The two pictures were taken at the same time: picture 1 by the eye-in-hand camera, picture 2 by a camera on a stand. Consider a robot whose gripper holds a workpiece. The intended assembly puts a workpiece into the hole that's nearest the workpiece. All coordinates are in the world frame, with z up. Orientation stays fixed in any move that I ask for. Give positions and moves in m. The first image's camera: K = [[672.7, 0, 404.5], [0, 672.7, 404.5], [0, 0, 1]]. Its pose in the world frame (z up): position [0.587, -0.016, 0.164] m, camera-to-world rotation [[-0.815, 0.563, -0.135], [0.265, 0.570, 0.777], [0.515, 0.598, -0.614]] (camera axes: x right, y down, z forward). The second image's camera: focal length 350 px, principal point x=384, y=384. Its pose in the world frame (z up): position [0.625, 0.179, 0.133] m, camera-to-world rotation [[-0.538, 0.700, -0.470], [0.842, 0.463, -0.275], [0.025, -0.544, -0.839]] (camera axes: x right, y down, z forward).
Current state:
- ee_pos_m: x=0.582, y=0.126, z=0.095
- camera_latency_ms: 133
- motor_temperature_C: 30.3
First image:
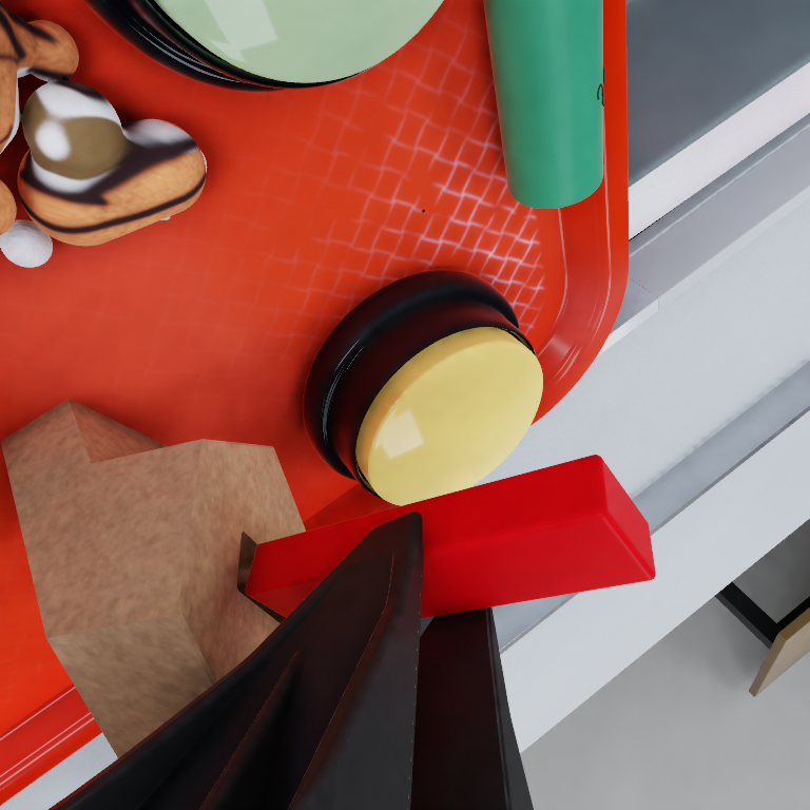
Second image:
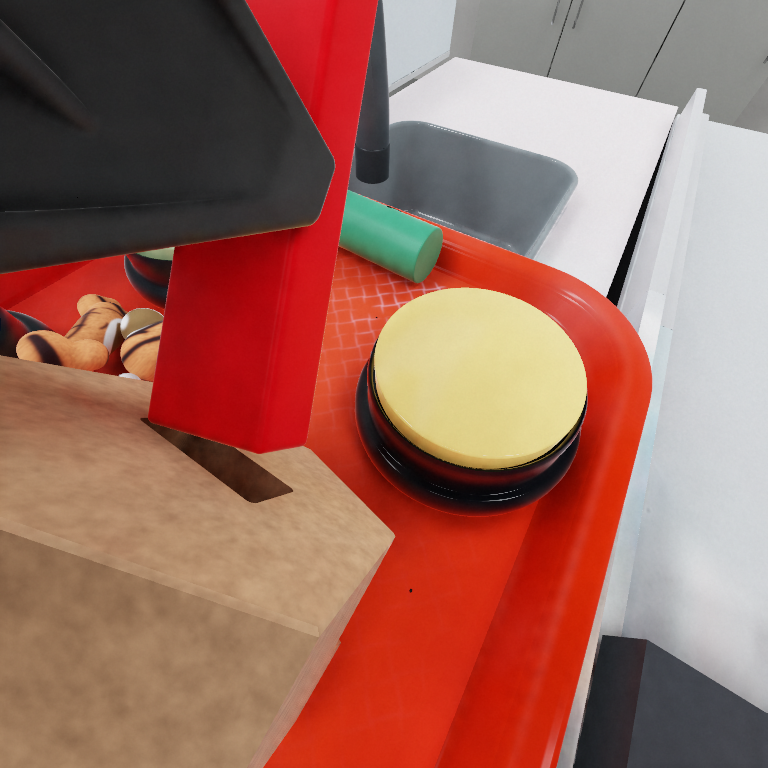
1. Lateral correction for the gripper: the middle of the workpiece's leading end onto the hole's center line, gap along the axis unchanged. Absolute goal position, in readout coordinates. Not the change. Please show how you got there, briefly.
Now at x=0.582, y=0.126, z=0.095
Move by x=-0.002, y=-0.001, z=-0.003
x: 0.582 - 0.002 = 0.580
y: 0.126 - 0.001 = 0.125
z: 0.095 - 0.003 = 0.092
Answer: x=0.580, y=0.125, z=0.092
